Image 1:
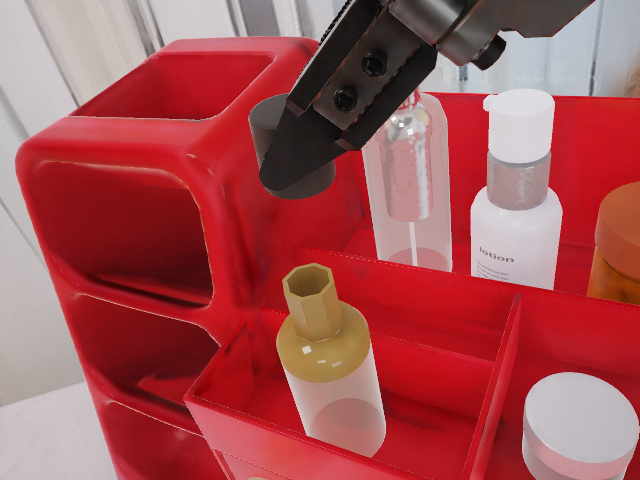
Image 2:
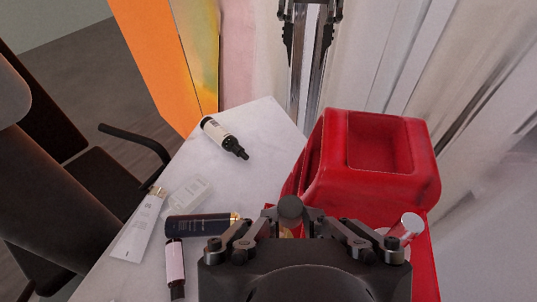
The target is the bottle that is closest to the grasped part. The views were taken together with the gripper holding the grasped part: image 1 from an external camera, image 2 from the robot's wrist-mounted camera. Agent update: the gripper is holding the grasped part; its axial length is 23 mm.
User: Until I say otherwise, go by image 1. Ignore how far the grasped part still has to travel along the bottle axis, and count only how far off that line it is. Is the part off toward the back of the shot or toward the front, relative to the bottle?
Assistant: Toward the back
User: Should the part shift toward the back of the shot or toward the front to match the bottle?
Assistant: Toward the front
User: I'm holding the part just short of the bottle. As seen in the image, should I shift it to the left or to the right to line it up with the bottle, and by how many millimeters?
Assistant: To the left, 5 mm
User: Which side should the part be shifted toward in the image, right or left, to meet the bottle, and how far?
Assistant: Left, 5 mm
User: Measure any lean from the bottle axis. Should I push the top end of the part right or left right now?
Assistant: Left
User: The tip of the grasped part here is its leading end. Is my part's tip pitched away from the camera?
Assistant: Yes.
